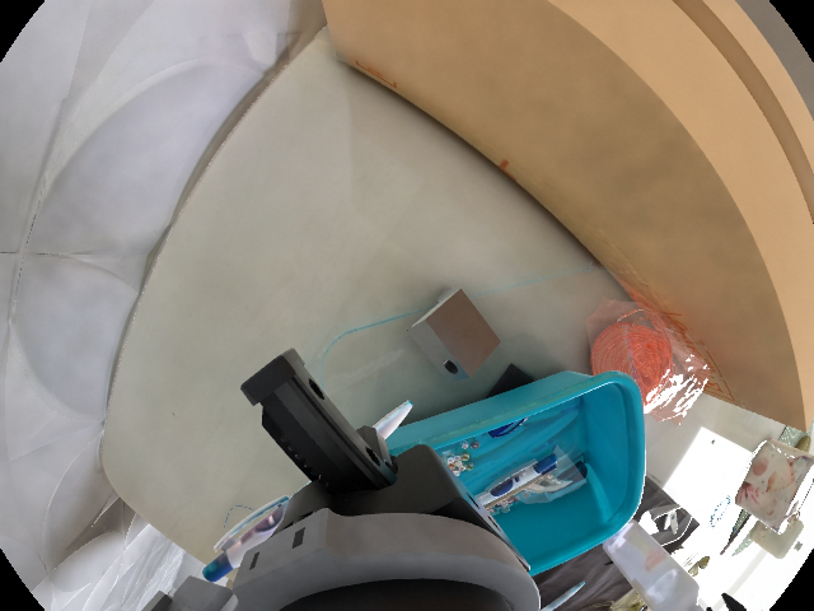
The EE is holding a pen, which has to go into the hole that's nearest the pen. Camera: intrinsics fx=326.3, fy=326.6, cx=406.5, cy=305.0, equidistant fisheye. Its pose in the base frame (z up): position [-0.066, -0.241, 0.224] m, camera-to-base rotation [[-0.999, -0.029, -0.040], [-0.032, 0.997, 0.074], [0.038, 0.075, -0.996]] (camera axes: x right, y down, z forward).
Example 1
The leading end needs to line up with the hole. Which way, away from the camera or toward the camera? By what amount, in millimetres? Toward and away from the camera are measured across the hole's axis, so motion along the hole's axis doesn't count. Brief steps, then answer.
Leading end at [411, 402], hole at [450, 367]
Gap along the axis ≈ 29.8 mm
Pushed straight in, it lands at [446, 367]
Its miss has a component of 2.9 px away from the camera
Scale that way ≈ 0.89 px/mm
Offset = 2.9 / 0.89 = 3.3 mm
Answer: Toward, 3.3 mm
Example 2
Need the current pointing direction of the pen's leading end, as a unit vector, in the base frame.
[-0.68, -0.52, -0.51]
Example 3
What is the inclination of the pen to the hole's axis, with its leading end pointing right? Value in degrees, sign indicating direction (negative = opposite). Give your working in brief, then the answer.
Leading end at [411, 402]
50 mm back along its center line: [339, 468]
If it were straight, that would be at [340, 468]
The difference has a component of 0.5 px left
At about 2.11 px/mm, that's 0.5 / 2.11 = 0.2 mm
Its back end leans asin(0.2 / 50) = 0° that way
Answer: 0
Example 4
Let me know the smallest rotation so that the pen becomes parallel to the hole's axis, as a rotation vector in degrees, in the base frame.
[1, -1, 0]
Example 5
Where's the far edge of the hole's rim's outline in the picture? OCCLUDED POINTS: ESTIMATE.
[447, 370]
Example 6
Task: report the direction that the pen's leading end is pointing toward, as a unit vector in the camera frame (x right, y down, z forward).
[0.68, -0.54, 0.50]
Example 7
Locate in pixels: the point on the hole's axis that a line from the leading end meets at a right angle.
[414, 403]
